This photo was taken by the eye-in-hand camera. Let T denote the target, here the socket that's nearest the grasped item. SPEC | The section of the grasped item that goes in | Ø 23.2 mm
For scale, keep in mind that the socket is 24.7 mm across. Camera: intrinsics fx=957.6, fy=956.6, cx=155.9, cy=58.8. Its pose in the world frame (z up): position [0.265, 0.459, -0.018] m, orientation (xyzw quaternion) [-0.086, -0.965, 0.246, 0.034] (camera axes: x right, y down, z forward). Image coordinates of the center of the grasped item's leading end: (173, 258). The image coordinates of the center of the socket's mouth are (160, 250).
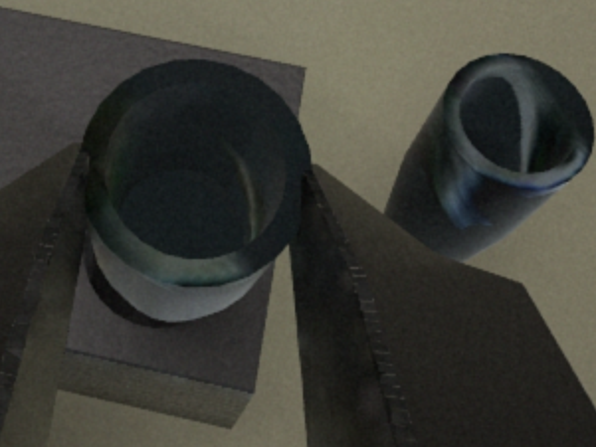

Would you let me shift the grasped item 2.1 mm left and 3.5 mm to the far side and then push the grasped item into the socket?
No. Swing the grasped item's top 7 deg to the far side, pivoting on its lower end. Then make that move, and push it straight in.
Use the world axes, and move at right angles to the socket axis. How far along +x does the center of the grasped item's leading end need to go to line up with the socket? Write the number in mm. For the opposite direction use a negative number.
1.0
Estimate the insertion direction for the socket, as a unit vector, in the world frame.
[0.00, 0.00, -1.00]
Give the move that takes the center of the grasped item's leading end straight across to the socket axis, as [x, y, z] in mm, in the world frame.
[1.0, -4.0, 0.0]
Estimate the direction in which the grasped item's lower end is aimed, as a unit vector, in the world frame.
[-0.02, -0.12, -0.99]
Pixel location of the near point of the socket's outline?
(152, 328)
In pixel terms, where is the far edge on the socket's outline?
(168, 178)
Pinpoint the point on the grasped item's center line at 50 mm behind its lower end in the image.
(194, 173)
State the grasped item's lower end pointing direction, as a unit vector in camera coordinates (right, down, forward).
[-0.03, 0.37, 0.93]
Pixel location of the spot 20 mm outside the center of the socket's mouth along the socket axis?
(164, 207)
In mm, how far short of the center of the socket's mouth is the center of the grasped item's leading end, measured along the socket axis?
8.0 mm
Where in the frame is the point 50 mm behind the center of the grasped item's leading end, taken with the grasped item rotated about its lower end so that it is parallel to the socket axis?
(191, 116)
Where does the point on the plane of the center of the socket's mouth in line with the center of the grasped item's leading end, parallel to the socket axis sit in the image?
(171, 272)
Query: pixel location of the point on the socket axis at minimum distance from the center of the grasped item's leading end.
(162, 234)
